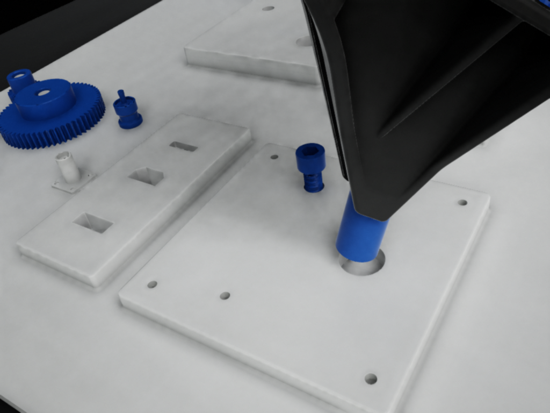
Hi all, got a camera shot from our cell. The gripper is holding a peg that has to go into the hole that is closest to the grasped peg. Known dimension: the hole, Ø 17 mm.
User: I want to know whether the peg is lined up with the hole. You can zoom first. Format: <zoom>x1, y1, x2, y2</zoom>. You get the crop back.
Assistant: <zoom>310, 180, 410, 280</zoom>
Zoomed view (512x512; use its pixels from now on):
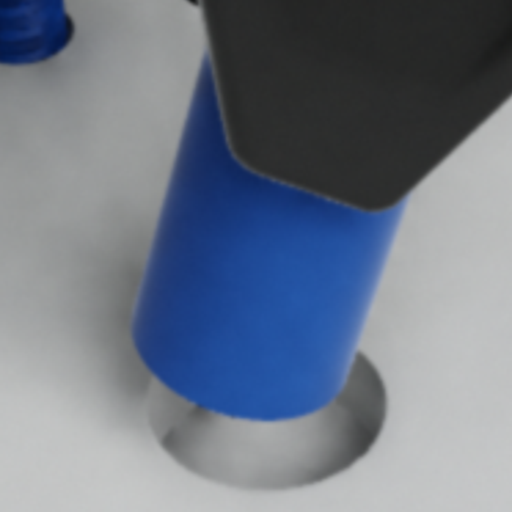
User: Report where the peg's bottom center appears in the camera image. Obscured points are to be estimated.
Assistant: (238, 346)
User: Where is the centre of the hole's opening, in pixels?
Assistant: (265, 400)
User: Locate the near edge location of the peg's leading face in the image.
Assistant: (242, 424)
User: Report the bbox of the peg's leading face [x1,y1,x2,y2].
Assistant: [129, 272, 347, 425]
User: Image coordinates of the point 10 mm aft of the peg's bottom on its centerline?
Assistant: (270, 243)
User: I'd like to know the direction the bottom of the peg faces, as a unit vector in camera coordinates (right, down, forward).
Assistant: [-0.13, 0.77, 0.62]
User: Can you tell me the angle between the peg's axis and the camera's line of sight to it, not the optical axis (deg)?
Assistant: 49.2
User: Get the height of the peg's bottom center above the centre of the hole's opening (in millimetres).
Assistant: 5.4
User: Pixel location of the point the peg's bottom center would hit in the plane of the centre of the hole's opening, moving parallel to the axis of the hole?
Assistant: (240, 399)
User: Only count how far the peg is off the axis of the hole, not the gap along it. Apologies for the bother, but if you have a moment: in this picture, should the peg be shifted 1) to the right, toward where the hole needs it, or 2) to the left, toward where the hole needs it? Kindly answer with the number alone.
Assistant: 1
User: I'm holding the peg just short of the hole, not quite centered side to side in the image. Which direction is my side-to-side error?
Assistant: Leftward.
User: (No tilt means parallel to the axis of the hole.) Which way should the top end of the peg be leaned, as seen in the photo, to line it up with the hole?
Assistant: Left
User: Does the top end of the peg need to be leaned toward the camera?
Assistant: Yes
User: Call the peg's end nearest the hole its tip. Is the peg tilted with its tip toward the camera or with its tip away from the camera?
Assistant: It's tilted 2.1° with its tip toward the camera.
